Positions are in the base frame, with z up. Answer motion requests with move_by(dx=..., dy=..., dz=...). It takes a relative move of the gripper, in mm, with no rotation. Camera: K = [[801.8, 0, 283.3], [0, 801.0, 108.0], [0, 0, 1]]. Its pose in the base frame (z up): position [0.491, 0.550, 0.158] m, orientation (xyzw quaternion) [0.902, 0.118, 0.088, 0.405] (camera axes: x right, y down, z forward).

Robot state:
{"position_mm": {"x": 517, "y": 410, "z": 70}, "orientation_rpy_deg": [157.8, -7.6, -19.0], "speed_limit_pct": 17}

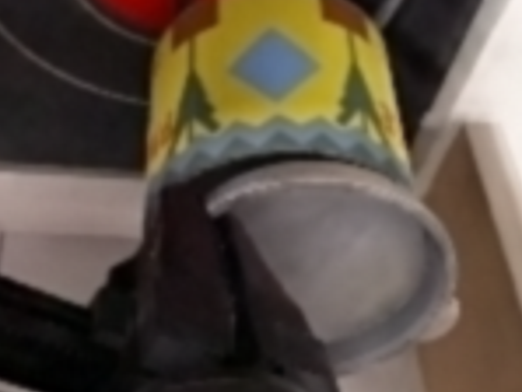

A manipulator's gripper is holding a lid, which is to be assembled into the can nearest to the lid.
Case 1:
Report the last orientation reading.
[157.8, -7.6, -19.0]

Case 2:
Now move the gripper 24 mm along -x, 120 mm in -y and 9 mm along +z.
move_by(dx=-24, dy=-120, dz=9)
